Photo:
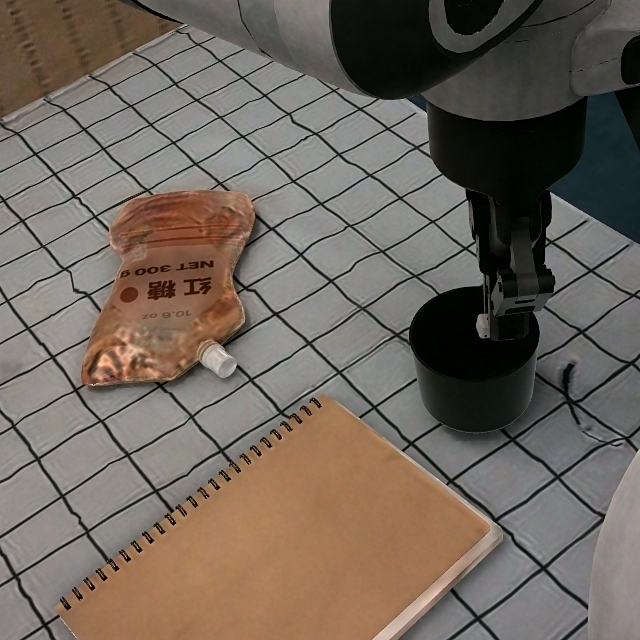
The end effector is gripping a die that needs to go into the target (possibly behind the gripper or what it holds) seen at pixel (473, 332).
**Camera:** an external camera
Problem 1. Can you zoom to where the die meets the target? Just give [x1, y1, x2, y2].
[330, 150, 610, 430]
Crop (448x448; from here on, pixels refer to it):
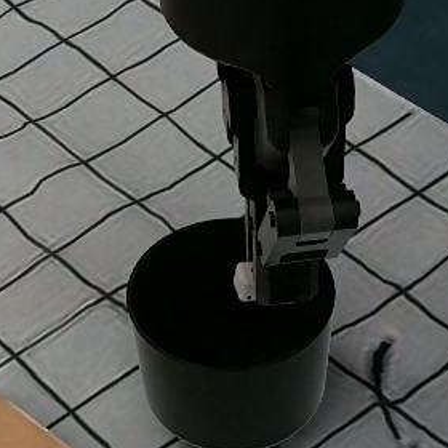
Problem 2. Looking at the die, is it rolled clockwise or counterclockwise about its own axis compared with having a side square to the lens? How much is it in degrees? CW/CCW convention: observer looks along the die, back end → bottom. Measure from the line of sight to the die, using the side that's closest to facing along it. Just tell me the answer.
23° counterclockwise
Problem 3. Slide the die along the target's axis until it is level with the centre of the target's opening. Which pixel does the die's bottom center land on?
x=250, y=293
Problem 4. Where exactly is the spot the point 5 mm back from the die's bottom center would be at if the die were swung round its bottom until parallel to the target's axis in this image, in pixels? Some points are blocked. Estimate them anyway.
x=250, y=282
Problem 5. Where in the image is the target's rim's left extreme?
x=130, y=294
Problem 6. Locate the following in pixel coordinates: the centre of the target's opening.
x=229, y=291
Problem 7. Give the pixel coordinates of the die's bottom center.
x=250, y=291
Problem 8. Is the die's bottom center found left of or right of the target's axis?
Right
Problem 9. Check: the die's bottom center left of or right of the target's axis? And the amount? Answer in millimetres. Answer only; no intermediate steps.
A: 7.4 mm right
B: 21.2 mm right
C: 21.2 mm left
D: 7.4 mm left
A
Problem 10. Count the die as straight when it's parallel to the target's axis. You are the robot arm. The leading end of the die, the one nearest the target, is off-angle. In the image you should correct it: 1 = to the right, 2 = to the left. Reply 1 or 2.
1
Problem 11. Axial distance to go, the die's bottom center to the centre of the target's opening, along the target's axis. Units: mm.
0.7 mm
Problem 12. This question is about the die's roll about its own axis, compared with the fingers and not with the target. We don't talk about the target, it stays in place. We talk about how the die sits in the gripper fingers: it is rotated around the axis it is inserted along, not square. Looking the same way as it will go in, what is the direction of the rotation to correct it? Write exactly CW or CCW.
CW
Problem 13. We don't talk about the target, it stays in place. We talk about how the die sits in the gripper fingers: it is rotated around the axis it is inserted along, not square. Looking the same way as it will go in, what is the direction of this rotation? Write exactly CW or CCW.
CCW
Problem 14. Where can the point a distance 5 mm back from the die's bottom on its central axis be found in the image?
x=252, y=282
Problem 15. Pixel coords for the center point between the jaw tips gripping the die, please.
x=281, y=268
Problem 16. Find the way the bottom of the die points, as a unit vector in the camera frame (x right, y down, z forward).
[-0.03, 0.70, 0.71]
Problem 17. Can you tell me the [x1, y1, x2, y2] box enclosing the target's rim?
[131, 221, 330, 367]
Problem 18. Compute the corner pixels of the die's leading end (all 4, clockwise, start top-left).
x=231, y=282, x=261, y=279, x=269, y=301, x=239, y=304
